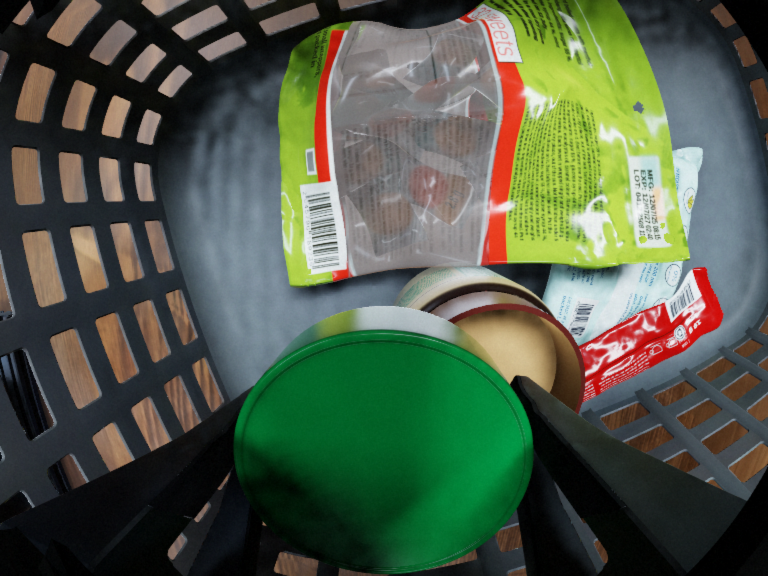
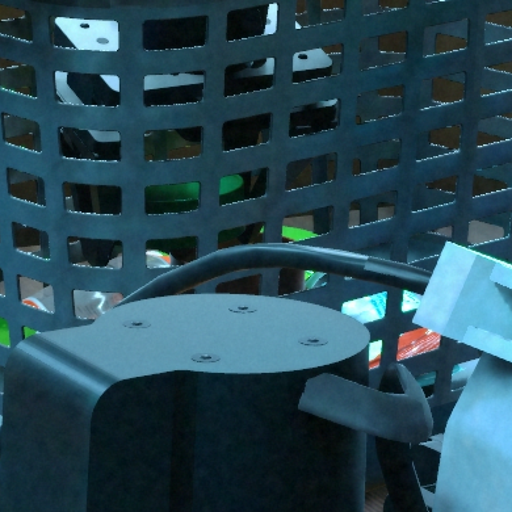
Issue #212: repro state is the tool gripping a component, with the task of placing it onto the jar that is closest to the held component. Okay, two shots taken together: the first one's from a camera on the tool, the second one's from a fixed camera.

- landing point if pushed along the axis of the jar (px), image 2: x=169, y=259
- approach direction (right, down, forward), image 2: [-0.01, 0.96, 0.29]
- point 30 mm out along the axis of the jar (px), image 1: x=528, y=458
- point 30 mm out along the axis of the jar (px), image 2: x=237, y=183
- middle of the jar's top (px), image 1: x=496, y=401
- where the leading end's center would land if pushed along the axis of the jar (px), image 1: x=385, y=407
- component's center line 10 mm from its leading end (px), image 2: x=168, y=206
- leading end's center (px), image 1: x=384, y=431
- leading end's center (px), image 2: x=169, y=229
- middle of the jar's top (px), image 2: x=237, y=249
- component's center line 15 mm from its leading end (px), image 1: x=382, y=464
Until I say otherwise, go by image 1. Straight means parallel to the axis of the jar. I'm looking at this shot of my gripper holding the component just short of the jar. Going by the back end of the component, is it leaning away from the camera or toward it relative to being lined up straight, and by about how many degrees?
Toward the camera, 1.7°
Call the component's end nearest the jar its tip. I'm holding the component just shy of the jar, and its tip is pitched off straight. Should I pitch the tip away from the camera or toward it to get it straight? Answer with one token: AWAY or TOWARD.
TOWARD
